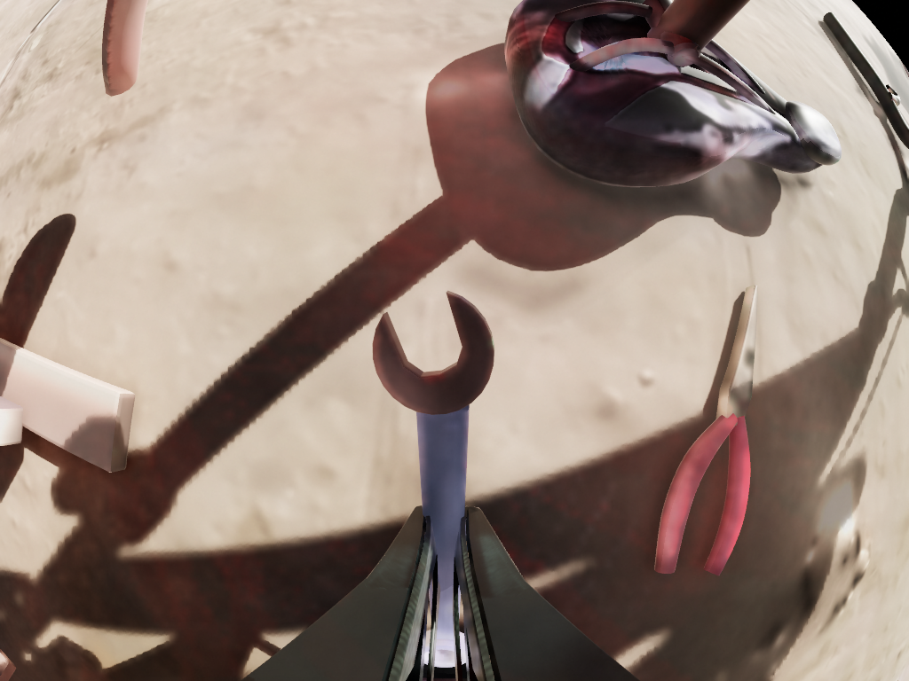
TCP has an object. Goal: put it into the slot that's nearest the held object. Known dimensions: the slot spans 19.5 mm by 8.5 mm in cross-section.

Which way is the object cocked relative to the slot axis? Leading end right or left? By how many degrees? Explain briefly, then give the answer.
Leading end at (444, 659)
50 mm back along its center line: (441, 579)
If it were straight, that would be at (464, 581)
The difference has a component of 22.6 px left
At about 3.87 px/mm, that's 22.6 / 3.87 = 5.8 mm
Its tail end leans asin(5.8 / 50) = 7° that way, so its leading end points right
Answer: 7° right
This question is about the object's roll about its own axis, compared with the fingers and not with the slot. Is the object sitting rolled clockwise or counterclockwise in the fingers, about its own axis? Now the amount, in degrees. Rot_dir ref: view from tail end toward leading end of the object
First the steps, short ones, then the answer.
Across its leading end, its midline runs from (430, 659) to (458, 660)
Square in the fingers, that would run from (430, 659) to (458, 659)
So it's rolled about 1° clockwise
Answer: 1° clockwise
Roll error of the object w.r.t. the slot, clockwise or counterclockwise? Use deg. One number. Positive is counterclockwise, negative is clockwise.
-3
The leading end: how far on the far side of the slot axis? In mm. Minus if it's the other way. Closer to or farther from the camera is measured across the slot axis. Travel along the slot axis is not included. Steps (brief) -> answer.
Leading end at (444, 659), slot at (443, 668)
Gap along the axis ≈ 3.4 mm
Pushed straight in, it lands at (443, 663)
Its miss has a component of 4.3 px away from the camera
Scale that way ≈ 2.38 px/mm
Offset = 4.3 / 2.38 = 1.8 mm
Answer: 1.8
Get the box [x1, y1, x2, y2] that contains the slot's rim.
[415, 657, 471, 678]
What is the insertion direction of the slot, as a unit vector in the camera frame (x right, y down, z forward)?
[-0.12, 0.93, 0.35]
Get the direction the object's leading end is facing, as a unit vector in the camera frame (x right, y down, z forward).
[0.00, 0.94, 0.34]
